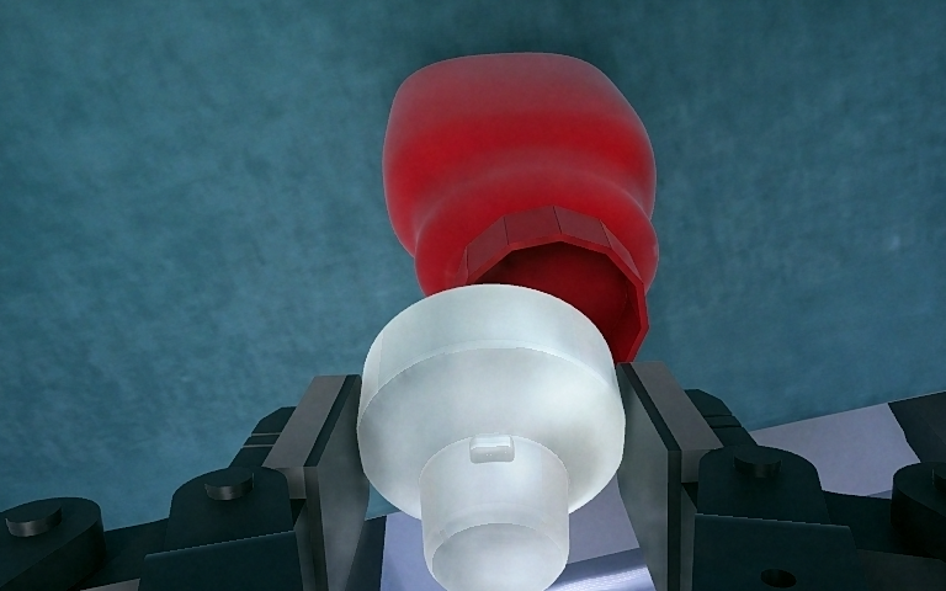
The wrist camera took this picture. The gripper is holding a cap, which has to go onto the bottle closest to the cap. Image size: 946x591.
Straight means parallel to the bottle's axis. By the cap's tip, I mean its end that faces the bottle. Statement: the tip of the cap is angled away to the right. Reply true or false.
true
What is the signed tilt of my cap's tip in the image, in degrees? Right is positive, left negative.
2°
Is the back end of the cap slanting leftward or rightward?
It slants leftward.
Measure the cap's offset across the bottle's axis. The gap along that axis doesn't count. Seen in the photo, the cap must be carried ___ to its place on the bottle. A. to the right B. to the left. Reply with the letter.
A
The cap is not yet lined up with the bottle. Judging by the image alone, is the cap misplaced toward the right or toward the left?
Toward the left
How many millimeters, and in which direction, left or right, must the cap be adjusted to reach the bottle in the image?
12.3 mm, right
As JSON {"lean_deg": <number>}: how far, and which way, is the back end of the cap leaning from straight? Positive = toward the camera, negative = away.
{"lean_deg": -9}
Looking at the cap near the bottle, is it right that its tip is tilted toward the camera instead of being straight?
Yes
